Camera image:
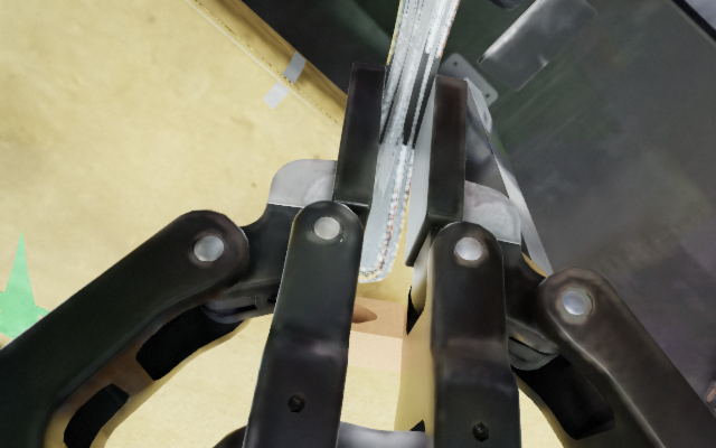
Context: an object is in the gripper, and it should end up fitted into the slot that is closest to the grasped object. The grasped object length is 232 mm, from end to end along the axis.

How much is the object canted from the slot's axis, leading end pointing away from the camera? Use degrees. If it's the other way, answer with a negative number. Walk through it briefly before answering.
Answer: If it were straight, the object would be seen about 35° from end-on
It's seen about 35° from end-on
Its rear end leans 35 - 35 = 0°
So: 0
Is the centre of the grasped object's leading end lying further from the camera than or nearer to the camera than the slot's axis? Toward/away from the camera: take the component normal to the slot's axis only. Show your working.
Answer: Leading end at [355, 279], slot at [349, 312]
Gap along the axis ≈ 31.8 mm
Pushed straight in, it lands at [342, 326]
Its miss has a component of 15.7 px nearer to the camera
Scale that way ≈ 2.29 px/mm
Offset = 15.7 / 2.29 = 6.9 mm
So: nearer
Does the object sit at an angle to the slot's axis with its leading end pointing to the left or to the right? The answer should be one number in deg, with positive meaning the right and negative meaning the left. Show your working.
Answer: Leading end at [355, 279]
50 mm back along its center line: [384, 173]
If it were straight, that would be at [384, 173]
The difference has a component of 0.1 px to the left
At about 3.84 px/mm, that's 0.1 / 3.84 = 0.0 mm
Its rear end leans asin(0.0 / 50) = 0° that way
So: 0
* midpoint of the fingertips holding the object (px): [402, 99]
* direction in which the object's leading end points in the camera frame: [-0.15, 0.63, 0.76]
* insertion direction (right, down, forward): [-0.16, 0.64, 0.76]
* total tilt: 0°
